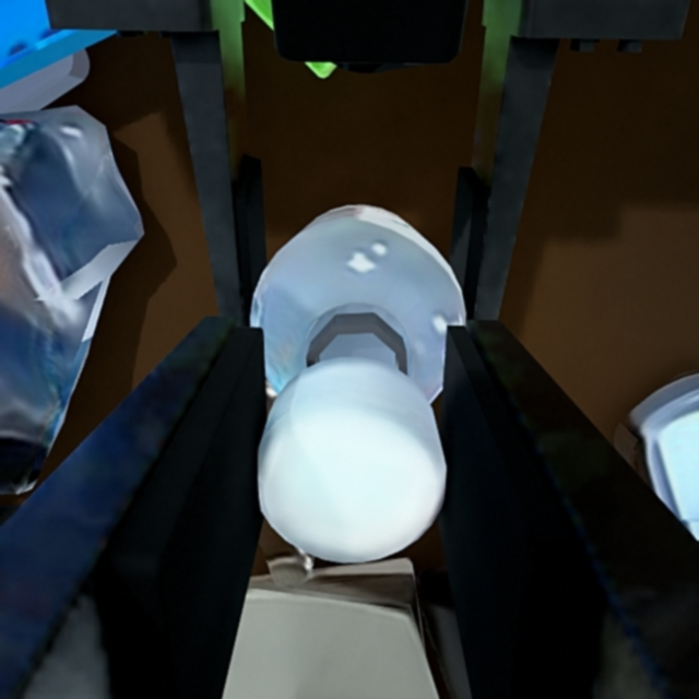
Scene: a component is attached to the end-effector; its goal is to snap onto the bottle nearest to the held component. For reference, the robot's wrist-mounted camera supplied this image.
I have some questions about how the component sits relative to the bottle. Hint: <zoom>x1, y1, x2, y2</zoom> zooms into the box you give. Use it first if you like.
<zoom>210, 290, 520, 600</zoom>
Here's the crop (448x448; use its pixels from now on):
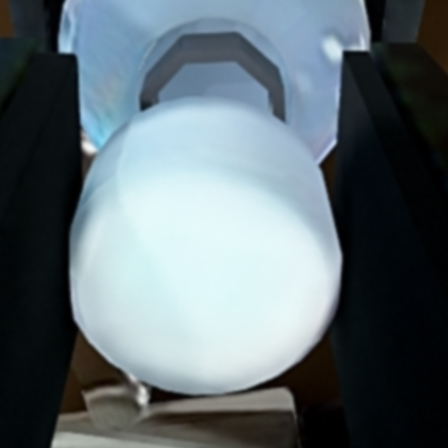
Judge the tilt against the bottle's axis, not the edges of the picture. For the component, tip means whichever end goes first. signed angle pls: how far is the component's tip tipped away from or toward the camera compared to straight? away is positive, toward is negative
-5°
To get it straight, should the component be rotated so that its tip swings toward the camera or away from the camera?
Away from the camera
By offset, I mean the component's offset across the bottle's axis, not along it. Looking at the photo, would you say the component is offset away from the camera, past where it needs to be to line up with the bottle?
Yes
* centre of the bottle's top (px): (213, 122)
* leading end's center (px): (204, 211)
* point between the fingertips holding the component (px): (204, 178)
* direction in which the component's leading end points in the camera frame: [0.02, -0.34, 0.94]
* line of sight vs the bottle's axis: 18°
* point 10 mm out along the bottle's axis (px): (213, 152)
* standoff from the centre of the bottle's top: 20.5 mm
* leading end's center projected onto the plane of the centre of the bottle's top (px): (206, 137)
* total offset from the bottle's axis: 2.0 mm
